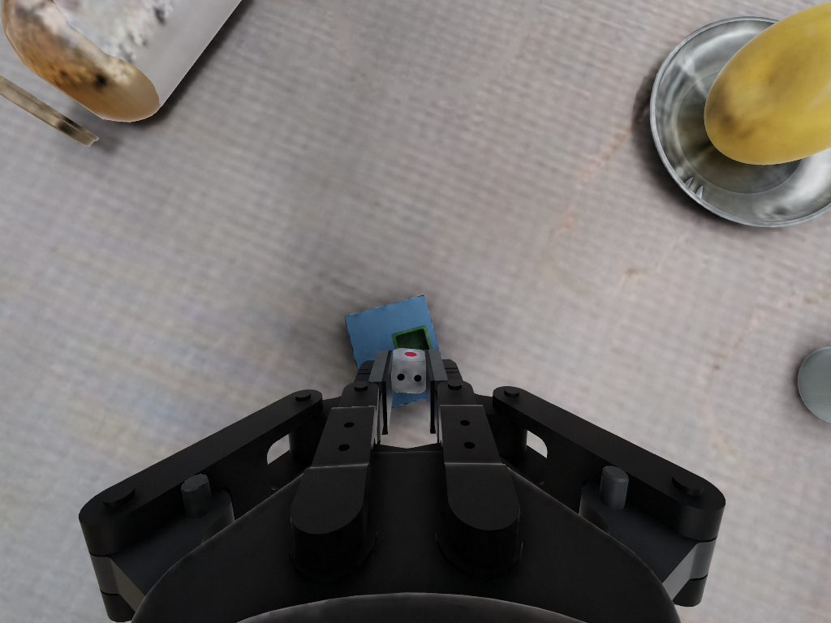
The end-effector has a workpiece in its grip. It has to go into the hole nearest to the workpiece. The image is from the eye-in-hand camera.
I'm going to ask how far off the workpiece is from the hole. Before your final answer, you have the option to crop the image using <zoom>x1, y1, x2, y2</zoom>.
<zoom>350, 310, 450, 410</zoom>
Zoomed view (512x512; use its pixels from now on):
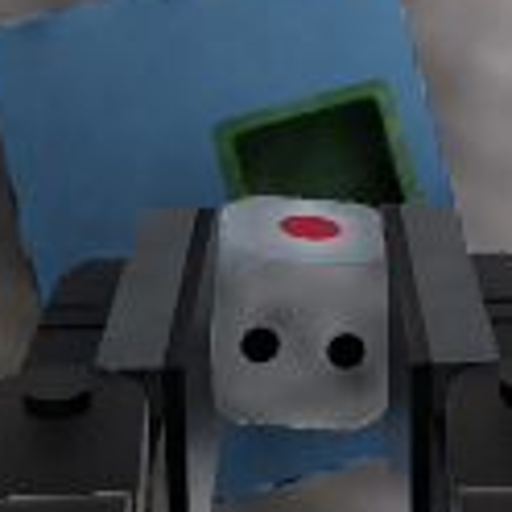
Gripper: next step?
Swing the workpiece's tail end 20° up in the image, pivoting on its leading end. Roll it 20° counterclockwise, as seen from its tail end. Move the workpiece 2.3 mm right and 7.7 mm up in the image. Then guide it straight in.
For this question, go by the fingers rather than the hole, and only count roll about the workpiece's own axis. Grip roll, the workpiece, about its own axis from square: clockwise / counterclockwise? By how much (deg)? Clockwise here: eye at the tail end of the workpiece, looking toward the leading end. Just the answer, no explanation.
clockwise, 6°
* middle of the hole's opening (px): [322, 189]
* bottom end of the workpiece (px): [300, 275]
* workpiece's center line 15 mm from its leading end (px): [303, 346]
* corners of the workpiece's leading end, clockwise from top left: [223, 189], [393, 203], [375, 358], [210, 346]
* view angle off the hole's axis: 1°
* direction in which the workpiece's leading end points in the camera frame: [-0.03, -0.26, 0.96]
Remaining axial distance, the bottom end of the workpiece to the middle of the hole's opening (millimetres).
Hard to tell from nearly end-on: probably 14 to 33 mm. A look from the side would help.
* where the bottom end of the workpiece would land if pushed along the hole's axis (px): [301, 260]
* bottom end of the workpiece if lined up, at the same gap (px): [324, 194]
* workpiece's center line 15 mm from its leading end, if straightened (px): [300, 287]
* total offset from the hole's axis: 8.0 mm
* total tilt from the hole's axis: 20°
